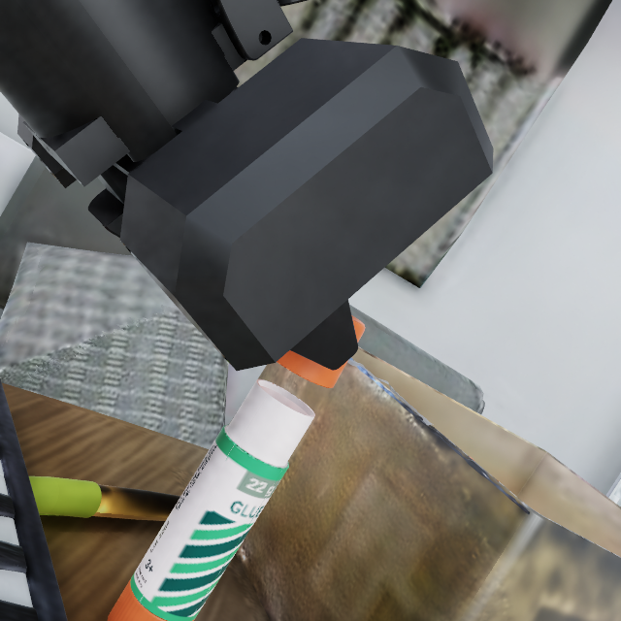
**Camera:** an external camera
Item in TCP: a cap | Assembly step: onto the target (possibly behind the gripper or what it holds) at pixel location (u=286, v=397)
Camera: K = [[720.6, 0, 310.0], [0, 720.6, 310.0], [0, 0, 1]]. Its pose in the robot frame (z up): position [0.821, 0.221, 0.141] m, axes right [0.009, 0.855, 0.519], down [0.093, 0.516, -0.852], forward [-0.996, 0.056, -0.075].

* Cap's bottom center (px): (298, 368)
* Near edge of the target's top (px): (282, 403)
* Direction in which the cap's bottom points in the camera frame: [-0.48, 0.87, 0.08]
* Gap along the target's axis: 10.7 mm
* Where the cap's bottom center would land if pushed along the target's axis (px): (282, 395)
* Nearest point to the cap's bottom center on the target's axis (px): (302, 370)
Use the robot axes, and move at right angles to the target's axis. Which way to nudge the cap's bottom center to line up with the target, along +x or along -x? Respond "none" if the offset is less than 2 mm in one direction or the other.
none
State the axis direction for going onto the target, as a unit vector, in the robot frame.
[0.00, 0.00, -1.00]
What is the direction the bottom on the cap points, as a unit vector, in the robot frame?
[0.00, 0.04, -1.00]
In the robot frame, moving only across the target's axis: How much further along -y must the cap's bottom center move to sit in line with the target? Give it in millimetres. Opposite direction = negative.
-1.5
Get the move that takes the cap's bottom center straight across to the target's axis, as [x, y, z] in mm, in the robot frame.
[-0.7, 1.5, 0.0]
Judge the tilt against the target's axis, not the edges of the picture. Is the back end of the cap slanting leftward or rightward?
It slants leftward.
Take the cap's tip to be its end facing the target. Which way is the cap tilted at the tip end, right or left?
Right
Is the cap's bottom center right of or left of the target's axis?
Left
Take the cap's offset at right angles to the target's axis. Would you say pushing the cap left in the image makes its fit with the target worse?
Yes
